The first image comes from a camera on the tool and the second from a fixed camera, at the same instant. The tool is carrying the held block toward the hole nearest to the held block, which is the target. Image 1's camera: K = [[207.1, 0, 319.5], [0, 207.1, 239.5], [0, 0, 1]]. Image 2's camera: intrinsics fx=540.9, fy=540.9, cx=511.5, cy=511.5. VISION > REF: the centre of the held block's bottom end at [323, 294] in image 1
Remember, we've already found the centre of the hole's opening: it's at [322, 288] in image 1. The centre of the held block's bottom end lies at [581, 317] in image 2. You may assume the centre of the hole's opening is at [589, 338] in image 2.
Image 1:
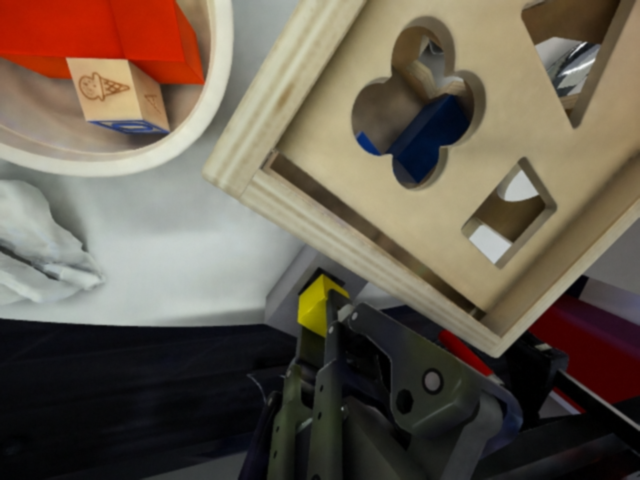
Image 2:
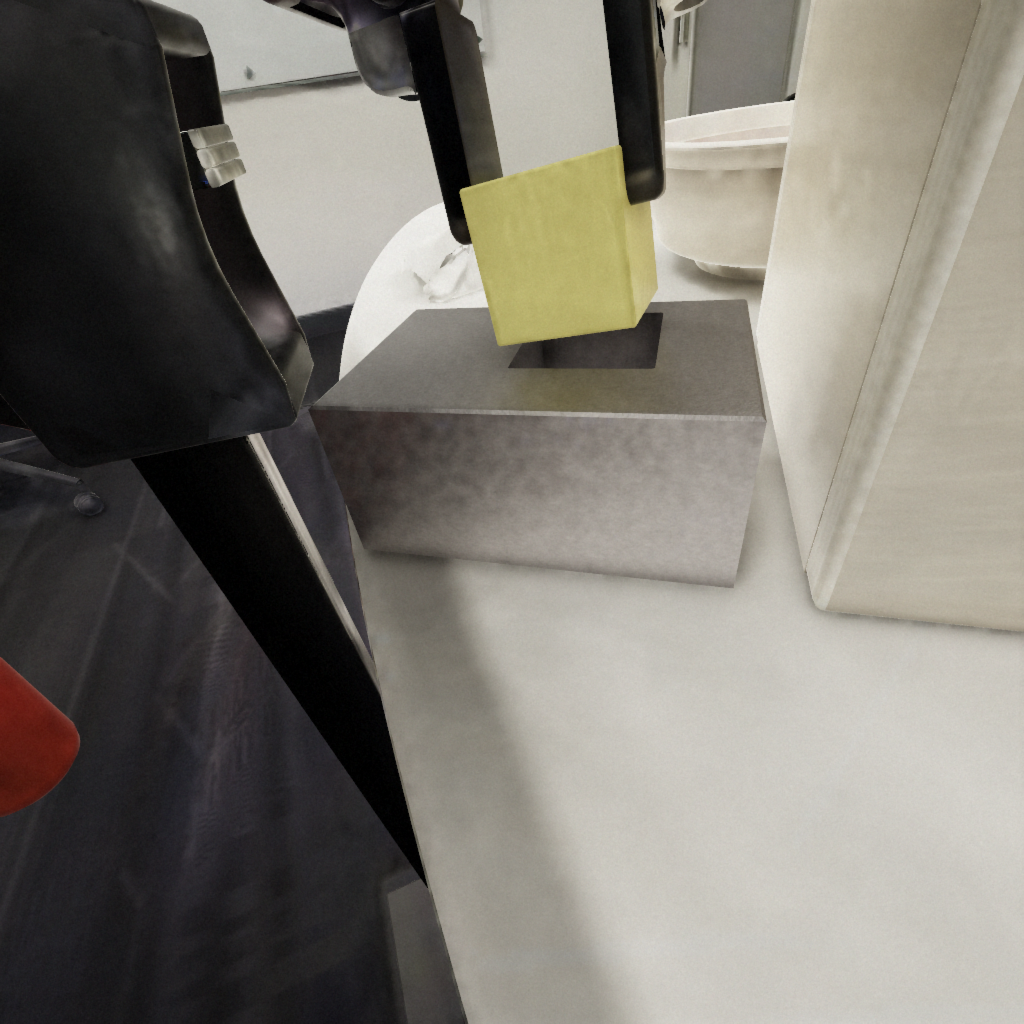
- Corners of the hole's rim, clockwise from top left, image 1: [318, 266], [345, 282], [325, 308], [297, 294]
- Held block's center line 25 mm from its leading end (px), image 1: [325, 315]
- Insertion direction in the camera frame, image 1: [-0.20, -0.33, 0.92]
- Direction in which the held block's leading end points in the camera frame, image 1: [-0.04, -0.38, 0.92]
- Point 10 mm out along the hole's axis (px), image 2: [588, 294]
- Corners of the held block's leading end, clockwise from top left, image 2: [497, 347], [540, 309], [658, 290], [636, 328]
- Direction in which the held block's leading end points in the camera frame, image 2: [0.23, 0.83, 0.50]
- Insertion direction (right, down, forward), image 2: [0.12, 0.77, 0.63]
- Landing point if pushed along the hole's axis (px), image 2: [582, 341]
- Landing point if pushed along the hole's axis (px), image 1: [322, 290]
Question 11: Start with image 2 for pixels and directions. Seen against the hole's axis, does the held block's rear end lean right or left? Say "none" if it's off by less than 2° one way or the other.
Left
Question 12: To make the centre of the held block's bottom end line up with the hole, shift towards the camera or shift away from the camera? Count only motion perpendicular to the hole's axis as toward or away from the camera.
Away
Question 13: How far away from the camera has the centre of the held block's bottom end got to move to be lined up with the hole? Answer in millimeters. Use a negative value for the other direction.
1
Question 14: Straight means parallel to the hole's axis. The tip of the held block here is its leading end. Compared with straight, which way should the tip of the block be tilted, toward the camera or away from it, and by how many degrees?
Away from the camera, 7°
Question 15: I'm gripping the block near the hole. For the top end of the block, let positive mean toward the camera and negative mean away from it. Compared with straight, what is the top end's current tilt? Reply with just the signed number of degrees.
-7
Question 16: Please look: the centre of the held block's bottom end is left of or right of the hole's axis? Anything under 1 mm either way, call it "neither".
Left
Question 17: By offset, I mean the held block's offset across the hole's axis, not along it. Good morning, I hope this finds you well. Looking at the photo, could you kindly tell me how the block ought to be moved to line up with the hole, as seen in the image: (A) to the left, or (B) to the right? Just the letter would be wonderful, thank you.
B
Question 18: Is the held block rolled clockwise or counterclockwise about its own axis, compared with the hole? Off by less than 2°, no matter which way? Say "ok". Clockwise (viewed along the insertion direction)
Clockwise
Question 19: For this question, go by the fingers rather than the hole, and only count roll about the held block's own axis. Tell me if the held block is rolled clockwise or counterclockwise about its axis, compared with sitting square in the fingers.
Clockwise
